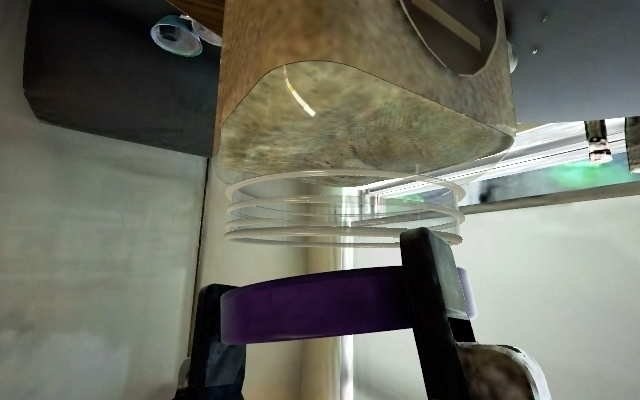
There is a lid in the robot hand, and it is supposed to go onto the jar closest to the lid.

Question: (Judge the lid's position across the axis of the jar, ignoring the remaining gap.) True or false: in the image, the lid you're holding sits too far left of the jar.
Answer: False
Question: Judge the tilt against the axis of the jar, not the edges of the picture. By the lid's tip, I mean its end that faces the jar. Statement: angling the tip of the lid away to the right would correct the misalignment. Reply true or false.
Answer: true
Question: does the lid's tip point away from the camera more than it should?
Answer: yes
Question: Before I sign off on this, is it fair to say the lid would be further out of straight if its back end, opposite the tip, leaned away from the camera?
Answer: No
